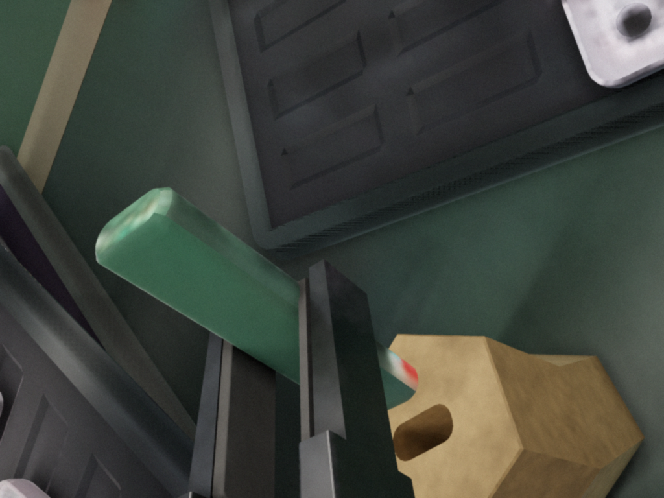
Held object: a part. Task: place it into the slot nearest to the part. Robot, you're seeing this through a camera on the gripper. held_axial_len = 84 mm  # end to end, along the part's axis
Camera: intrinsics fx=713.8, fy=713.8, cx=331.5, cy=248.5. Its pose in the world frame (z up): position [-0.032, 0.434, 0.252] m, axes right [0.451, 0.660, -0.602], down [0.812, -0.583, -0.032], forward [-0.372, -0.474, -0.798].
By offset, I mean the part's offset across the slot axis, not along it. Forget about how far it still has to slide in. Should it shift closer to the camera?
No
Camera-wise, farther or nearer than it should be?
Nearer
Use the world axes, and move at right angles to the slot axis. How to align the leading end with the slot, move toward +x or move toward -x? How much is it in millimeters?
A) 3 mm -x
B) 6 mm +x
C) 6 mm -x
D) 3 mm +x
D
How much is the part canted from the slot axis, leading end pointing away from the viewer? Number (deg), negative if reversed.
+2.9
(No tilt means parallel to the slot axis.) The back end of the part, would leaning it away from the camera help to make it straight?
Yes
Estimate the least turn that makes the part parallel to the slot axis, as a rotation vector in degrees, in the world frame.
[9, 8, 3]
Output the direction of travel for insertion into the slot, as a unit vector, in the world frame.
[0.35, 0.00, -0.94]
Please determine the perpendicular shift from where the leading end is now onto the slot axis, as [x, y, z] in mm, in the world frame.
[2.8, -7.9, 1.0]
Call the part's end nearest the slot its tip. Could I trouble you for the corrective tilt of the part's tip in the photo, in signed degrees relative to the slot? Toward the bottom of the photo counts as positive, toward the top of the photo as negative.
-12.1°
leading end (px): [386, 395]
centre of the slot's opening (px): [421, 432]
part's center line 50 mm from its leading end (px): [251, 304]
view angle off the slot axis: 40.7°
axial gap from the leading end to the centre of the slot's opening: 21 mm
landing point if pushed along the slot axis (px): [439, 409]
